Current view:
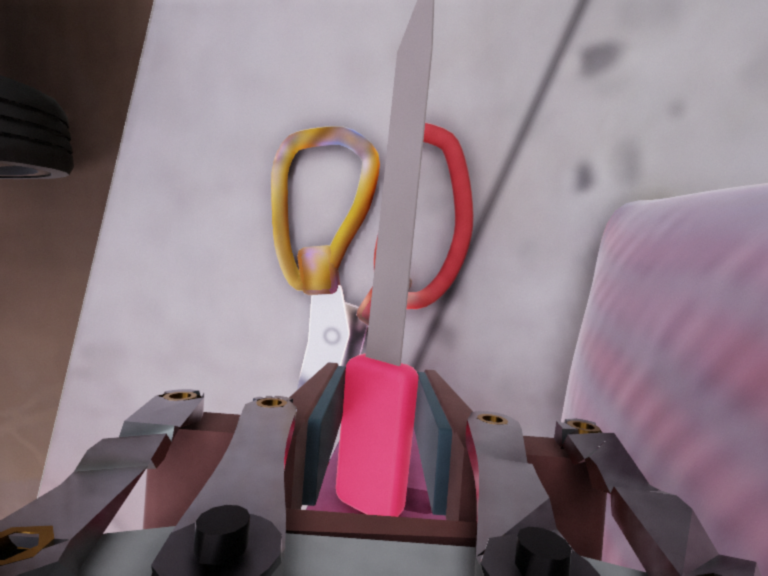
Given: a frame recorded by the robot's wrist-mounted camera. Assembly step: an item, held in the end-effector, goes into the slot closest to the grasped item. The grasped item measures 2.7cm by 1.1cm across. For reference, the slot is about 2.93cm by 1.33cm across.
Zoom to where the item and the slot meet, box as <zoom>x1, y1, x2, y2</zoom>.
<zoom>180, 246, 510, 576</zoom>
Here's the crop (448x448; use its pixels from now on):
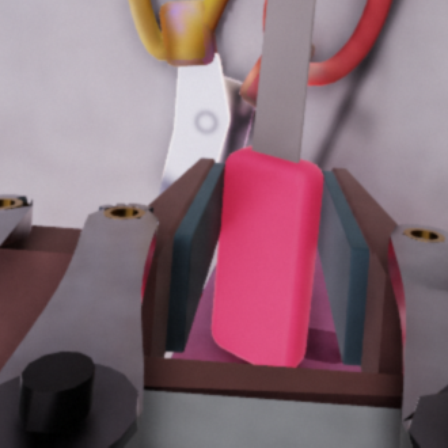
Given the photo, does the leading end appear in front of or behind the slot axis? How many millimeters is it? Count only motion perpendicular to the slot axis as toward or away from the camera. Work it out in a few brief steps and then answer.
Leading end at [256, 354], slot at [294, 340]
Gap along the axis ≈ 1.1 mm
Pushed straight in, it lands at [256, 357]
Its miss has a component of 21.2 px toward the viewer
Scale that way ≈ 2.47 px/mm
Offset = 21.2 / 2.47 = 8.6 mm
Answer: In front, 8.6 mm
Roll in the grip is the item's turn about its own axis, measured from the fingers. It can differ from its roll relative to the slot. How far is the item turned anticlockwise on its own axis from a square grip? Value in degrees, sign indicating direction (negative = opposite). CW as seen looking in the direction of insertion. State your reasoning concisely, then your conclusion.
Across its leading end, its midline runs from [222, 336] to [293, 373]
Square in the fingers, that would run from [213, 350] to [299, 357]
So it's rolled about 30° clockwise
Answer: -30
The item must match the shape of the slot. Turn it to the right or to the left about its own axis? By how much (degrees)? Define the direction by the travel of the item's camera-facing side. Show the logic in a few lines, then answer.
Across its leading end, its midline runs from [222, 336] to [293, 373]
Matched to the slot, that would run from [214, 346] to [298, 362]
So it's rolled about 22° to the left
Answer: Right, 22°
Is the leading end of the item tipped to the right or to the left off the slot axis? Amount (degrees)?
Left, 1°
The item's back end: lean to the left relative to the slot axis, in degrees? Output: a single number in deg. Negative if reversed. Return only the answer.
-1
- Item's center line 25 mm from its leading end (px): [264, 271]
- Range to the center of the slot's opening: 17.9 cm
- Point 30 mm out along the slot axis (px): [303, 247]
